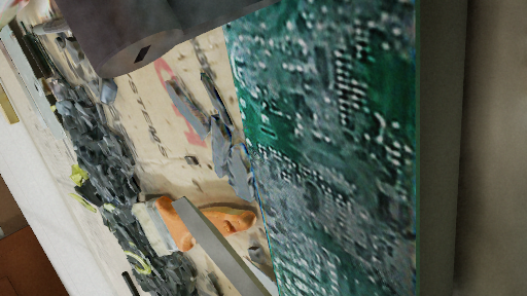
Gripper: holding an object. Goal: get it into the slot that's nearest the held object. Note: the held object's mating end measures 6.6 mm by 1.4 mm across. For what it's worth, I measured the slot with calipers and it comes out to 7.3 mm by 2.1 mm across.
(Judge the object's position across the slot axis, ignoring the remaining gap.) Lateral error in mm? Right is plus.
-7.7 mm

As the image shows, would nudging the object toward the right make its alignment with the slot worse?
No

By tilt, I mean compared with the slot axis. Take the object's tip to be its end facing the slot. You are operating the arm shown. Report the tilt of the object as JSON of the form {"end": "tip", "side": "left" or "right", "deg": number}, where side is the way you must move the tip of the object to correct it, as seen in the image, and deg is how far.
{"end": "tip", "side": "right", "deg": 9}

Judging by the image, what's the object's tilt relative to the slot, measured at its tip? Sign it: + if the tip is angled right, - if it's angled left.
-9°

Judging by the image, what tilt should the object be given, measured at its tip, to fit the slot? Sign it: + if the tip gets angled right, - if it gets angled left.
9°

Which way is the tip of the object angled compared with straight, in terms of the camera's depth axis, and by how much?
Toward the camera, 8°

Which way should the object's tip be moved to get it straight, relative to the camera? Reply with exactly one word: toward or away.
away

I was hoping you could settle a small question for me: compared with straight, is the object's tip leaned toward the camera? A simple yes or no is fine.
Yes

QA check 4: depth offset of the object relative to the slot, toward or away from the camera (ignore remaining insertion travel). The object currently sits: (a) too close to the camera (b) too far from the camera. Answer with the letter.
b

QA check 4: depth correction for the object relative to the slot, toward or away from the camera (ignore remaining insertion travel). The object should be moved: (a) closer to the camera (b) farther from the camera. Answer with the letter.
a
